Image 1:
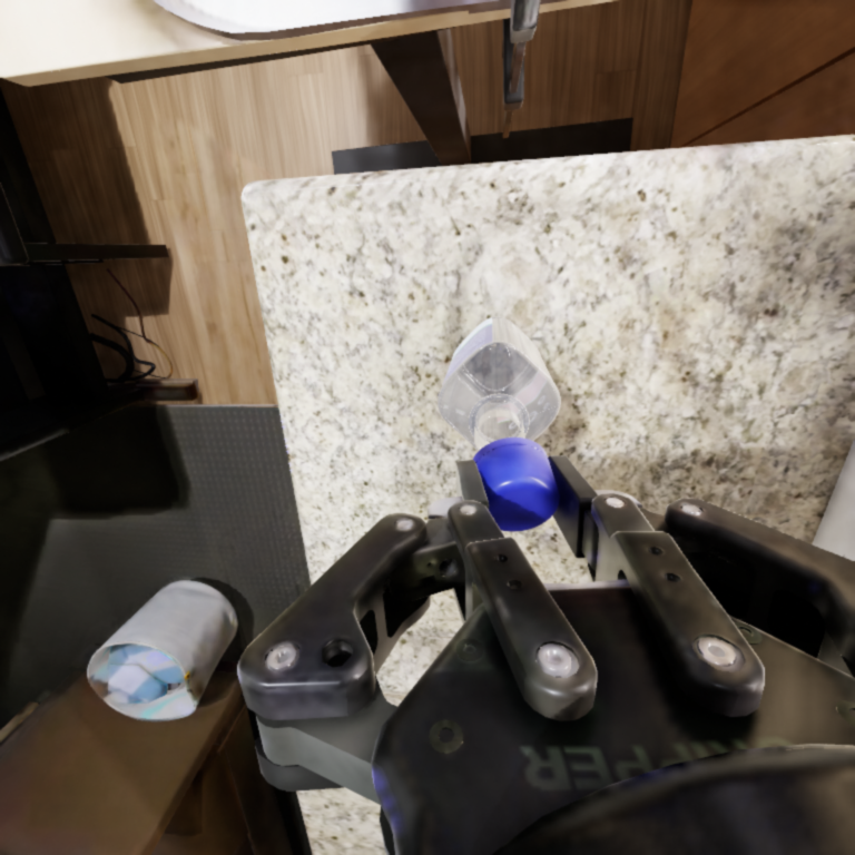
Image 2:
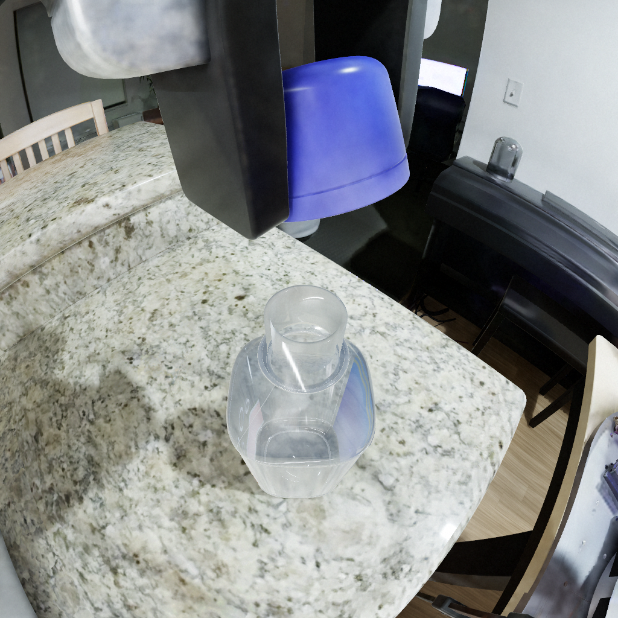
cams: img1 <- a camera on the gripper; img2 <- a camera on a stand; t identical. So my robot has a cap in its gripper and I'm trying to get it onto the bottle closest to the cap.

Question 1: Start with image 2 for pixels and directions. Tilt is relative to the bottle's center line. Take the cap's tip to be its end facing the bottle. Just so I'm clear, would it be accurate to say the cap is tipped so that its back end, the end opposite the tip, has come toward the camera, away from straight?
No
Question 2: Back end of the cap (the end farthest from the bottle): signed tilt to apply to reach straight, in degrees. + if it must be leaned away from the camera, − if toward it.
-5°
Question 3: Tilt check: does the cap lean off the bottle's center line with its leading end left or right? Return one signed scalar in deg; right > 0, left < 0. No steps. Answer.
+19
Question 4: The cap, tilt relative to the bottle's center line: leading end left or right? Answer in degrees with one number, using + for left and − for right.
-19
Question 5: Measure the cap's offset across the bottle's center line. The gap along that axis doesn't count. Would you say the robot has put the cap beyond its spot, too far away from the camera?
No
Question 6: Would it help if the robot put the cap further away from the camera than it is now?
Yes
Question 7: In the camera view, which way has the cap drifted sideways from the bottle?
To the right
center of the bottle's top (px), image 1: (499, 437)
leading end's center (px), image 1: (508, 465)
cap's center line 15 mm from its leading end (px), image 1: (515, 494)
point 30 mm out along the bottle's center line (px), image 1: (500, 465)
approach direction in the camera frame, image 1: [0.14, -0.37, 0.92]
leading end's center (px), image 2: (329, 185)
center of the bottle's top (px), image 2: (305, 313)
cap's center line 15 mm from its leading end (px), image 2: (307, 110)
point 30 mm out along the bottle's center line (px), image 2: (310, 226)
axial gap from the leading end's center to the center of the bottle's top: 43.6 mm
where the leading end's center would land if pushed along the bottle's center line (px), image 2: (315, 330)
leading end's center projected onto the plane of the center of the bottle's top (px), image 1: (505, 425)
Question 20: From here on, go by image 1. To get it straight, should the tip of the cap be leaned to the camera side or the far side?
Lean it 19° to the far side.
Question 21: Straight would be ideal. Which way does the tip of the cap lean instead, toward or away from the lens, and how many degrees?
Toward the lens, 19°
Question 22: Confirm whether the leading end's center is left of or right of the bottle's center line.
right
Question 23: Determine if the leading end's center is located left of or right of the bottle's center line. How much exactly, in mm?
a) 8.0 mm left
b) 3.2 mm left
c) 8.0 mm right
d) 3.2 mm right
d
